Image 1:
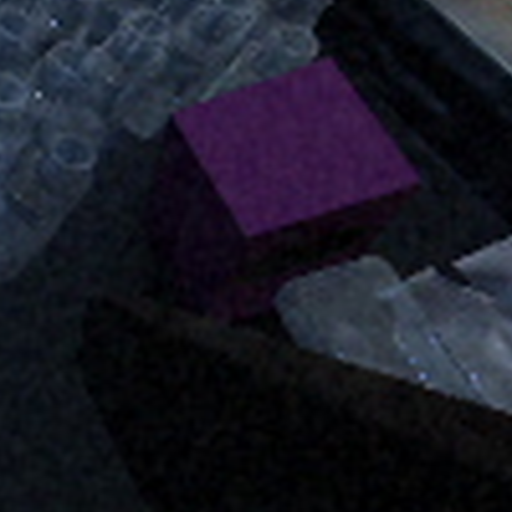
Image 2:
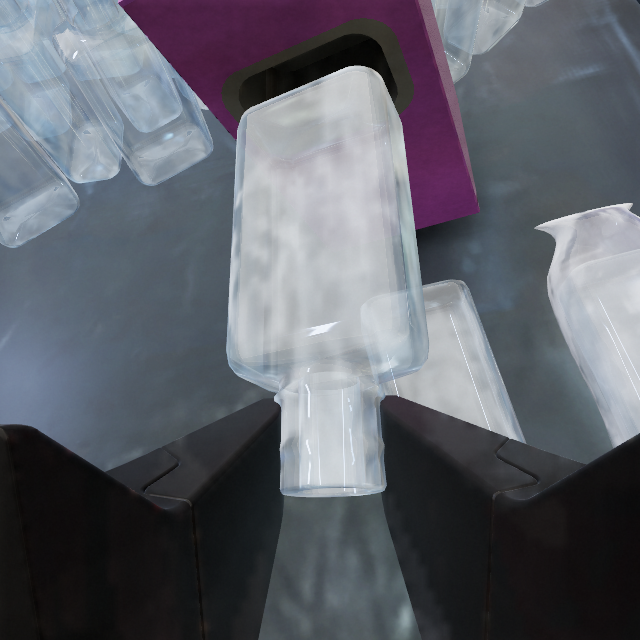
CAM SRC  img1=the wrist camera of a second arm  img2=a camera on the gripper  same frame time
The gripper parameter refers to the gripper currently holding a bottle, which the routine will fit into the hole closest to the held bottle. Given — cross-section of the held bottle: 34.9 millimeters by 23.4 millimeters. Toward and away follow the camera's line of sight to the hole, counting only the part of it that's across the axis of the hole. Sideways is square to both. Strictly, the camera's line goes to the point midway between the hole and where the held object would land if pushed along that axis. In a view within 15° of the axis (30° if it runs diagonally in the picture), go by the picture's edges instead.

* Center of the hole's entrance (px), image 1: [302, 254]
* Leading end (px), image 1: [324, 277]
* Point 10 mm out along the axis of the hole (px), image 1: [318, 279]
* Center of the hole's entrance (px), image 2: [318, 96]
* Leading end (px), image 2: [319, 119]
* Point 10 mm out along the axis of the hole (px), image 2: [319, 128]
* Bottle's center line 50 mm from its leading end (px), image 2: [326, 318]
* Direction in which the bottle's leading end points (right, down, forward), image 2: [-0.03, -0.91, 0.41]
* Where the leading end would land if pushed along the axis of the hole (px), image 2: [317, 86]
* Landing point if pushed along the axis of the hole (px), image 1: [307, 250]

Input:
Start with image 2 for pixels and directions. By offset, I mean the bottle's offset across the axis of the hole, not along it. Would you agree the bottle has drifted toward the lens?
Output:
Yes

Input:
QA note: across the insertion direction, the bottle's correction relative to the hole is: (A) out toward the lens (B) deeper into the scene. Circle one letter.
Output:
B

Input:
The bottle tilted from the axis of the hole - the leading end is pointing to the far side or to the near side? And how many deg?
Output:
0°

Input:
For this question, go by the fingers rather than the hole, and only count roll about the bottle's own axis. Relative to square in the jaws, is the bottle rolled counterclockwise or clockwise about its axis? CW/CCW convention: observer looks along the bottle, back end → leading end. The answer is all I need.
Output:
Counterclockwise

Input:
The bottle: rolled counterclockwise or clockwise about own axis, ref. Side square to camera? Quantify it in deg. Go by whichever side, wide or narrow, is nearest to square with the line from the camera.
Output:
Counterclockwise, 24°

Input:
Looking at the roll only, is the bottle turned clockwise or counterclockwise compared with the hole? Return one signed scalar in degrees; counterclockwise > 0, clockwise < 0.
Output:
1

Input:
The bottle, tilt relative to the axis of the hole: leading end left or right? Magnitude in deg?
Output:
Right, 1°

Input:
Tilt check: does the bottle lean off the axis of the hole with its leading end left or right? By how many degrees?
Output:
Right, 1°
